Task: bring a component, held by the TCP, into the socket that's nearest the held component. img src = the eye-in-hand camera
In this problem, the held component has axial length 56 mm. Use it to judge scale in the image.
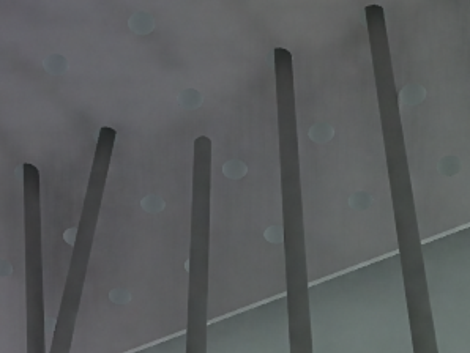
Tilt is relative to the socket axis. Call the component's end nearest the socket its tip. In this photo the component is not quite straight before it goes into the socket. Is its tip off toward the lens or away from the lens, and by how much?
Toward the lens, 2.8°
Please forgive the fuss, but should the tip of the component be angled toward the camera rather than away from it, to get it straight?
No
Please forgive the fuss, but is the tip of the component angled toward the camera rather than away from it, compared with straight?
Yes
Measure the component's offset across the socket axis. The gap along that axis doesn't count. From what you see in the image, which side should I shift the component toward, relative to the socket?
The left
